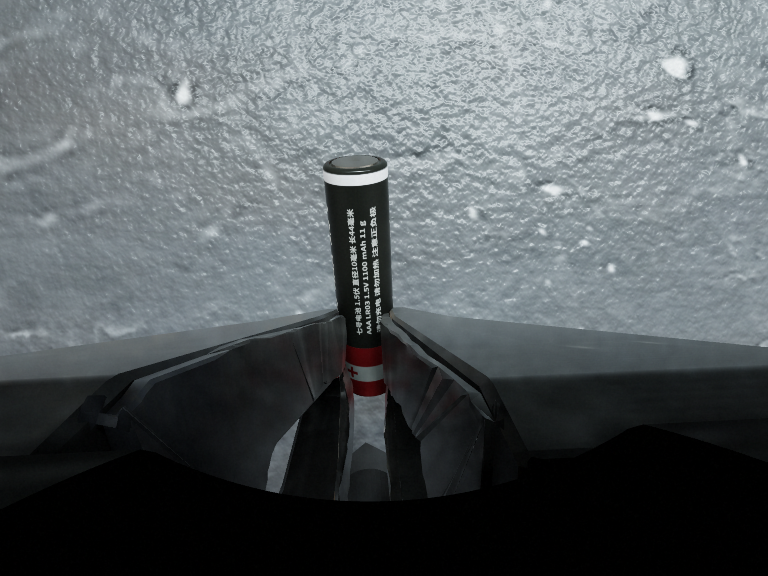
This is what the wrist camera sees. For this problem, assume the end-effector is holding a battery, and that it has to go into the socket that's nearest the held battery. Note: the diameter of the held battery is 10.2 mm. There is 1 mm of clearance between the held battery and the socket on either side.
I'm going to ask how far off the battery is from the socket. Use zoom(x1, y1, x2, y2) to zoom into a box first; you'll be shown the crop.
zoom(180, 160, 580, 560)
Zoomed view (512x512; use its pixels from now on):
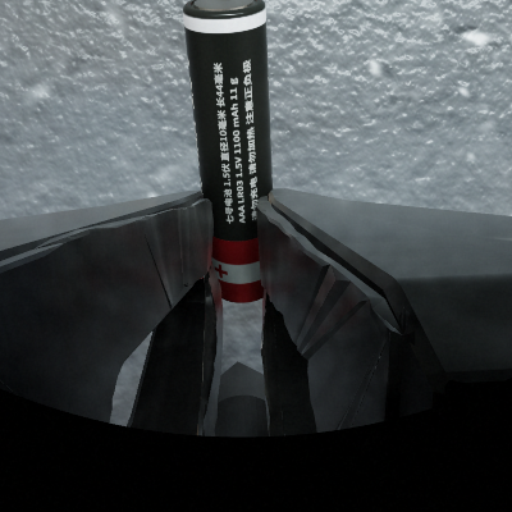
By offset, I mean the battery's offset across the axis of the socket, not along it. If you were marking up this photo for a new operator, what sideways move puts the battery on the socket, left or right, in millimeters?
Left, 1.9 mm
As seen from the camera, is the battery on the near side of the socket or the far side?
near
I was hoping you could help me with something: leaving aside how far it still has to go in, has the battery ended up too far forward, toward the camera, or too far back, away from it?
forward
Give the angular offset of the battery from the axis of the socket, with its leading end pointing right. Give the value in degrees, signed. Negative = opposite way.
+1
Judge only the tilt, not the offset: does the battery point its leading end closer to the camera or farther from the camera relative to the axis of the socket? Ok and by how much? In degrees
farther, 7°
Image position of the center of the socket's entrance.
(241, 419)
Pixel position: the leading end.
(244, 288)
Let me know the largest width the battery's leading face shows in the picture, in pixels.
64 px
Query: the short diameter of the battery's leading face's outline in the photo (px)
41 px
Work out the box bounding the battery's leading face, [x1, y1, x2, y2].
[212, 269, 276, 310]
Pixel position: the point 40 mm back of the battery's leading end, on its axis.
(226, 37)
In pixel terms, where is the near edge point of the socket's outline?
(242, 447)
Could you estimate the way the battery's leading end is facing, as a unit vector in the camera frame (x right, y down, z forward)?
[0.04, 0.88, 0.47]
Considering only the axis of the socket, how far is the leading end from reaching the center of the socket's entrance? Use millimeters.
27.7 mm
